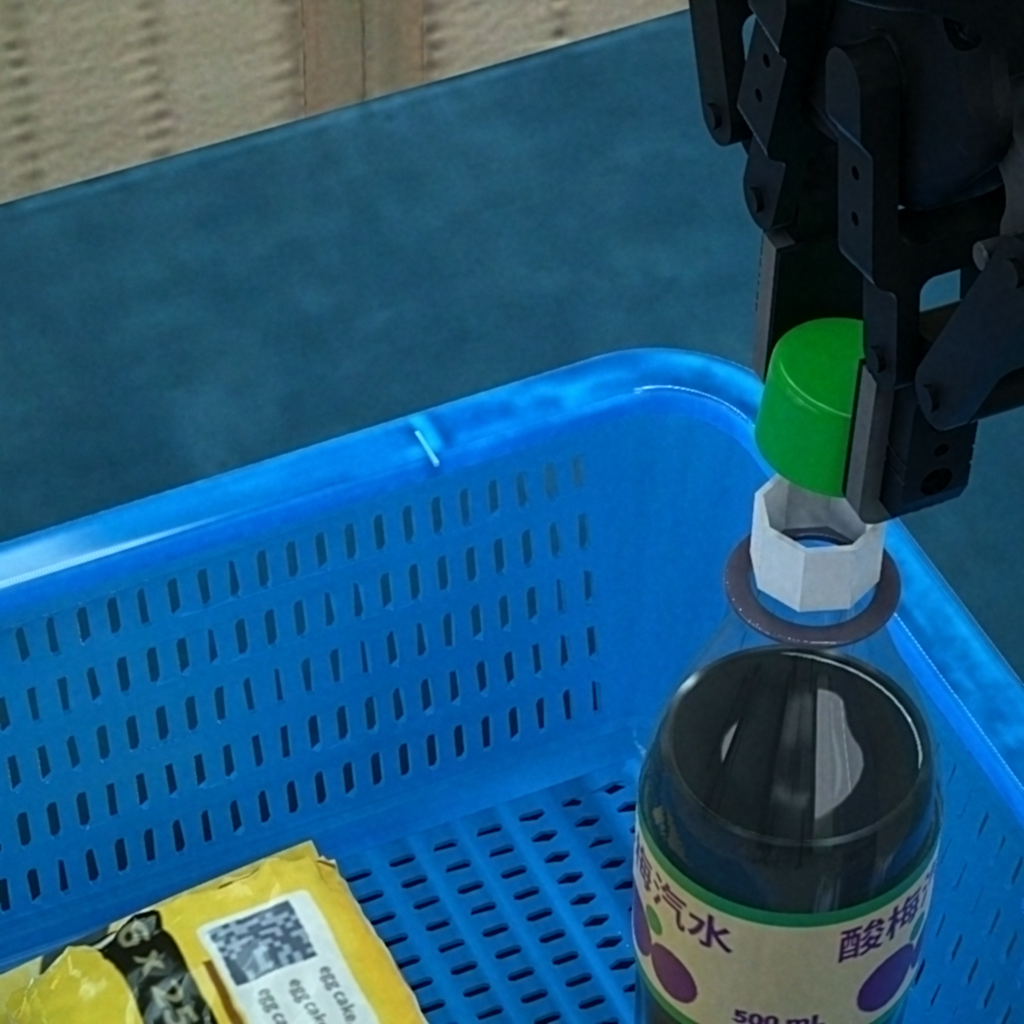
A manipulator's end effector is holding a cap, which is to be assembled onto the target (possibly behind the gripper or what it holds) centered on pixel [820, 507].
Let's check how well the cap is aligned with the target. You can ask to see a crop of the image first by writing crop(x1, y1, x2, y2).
crop(650, 320, 940, 610)
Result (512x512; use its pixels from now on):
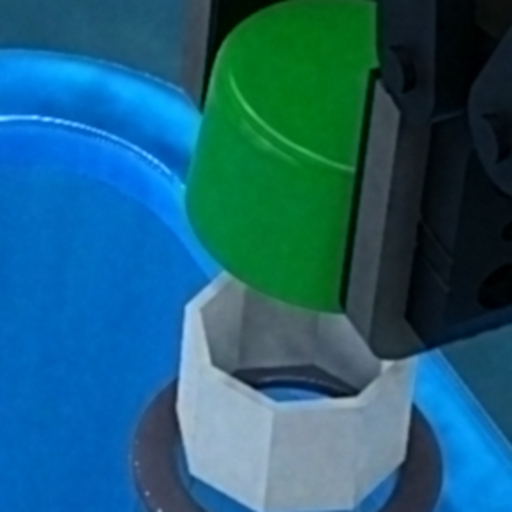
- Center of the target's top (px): (300, 331)
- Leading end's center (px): (325, 218)
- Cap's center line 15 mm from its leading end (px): (353, 111)
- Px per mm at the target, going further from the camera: 6.6
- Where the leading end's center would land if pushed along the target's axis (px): (317, 298)
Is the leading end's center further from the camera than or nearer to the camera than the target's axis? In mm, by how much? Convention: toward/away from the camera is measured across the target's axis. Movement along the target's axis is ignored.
Further, 5.2 mm
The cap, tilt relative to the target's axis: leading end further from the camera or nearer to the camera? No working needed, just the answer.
Nearer
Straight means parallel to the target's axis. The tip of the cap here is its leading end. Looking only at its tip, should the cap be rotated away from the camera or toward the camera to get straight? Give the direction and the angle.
Away from the camera, 4°
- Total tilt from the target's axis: 8°
